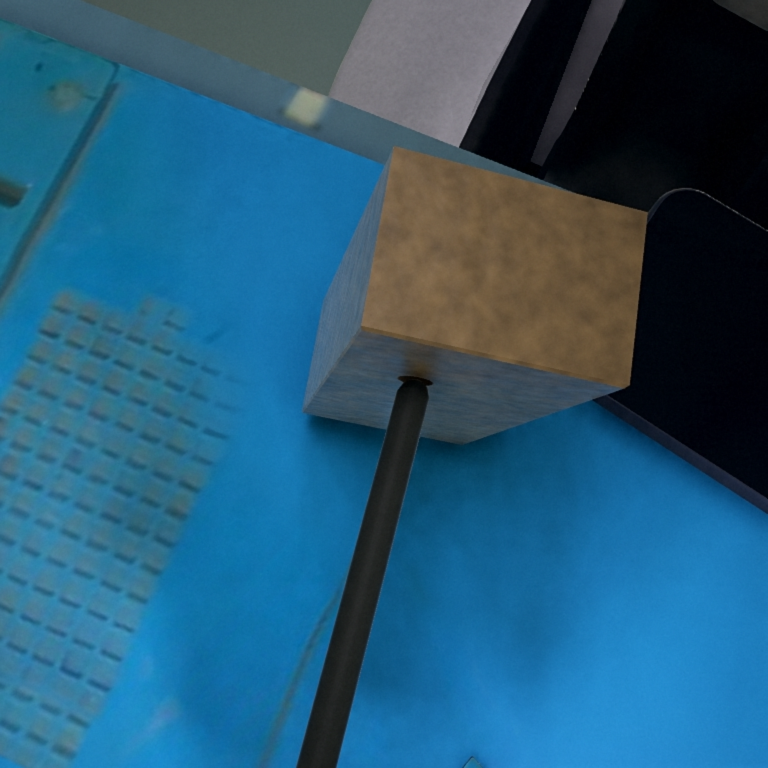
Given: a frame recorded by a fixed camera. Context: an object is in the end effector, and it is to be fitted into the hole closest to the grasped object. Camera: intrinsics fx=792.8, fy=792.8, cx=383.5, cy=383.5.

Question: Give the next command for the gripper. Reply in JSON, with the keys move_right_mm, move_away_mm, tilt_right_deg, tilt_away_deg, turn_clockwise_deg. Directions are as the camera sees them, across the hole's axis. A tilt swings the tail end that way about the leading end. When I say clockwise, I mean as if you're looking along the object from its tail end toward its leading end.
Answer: {"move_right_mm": -0.3, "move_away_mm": 2.3, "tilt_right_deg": 5, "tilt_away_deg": 10, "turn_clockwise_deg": 0}
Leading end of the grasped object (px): [416, 381]
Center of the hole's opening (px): [415, 380]
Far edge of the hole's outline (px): [414, 384]
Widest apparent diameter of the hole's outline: 37 px
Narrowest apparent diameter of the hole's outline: 8 px
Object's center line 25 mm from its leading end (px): [384, 504]
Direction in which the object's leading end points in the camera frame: [0.25, -0.90, 0.37]
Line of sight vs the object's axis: 67.6 degrees
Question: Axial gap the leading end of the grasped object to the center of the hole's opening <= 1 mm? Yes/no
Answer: Yes
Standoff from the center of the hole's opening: 1 mm
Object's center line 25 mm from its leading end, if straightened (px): [395, 509]
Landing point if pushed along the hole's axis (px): [417, 378]
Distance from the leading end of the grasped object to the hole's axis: 2 mm
